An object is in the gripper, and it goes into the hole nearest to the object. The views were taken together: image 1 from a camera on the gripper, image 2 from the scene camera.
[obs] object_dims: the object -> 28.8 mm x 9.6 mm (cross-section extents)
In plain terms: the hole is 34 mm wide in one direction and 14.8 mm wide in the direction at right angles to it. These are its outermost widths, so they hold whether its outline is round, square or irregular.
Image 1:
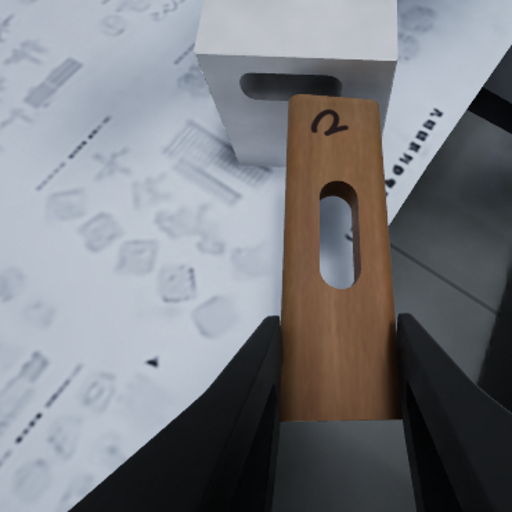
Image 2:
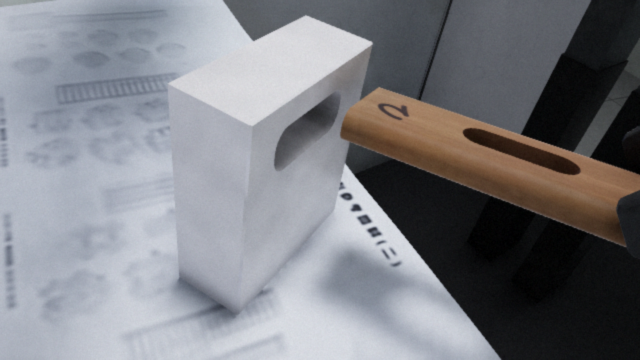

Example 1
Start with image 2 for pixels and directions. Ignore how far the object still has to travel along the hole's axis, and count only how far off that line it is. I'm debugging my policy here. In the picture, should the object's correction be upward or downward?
Downward
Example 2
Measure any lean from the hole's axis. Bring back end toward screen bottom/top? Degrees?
Toward screen bottom, 5°
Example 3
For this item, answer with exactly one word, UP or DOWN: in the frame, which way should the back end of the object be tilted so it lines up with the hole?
DOWN
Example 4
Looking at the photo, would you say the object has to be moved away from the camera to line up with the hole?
No
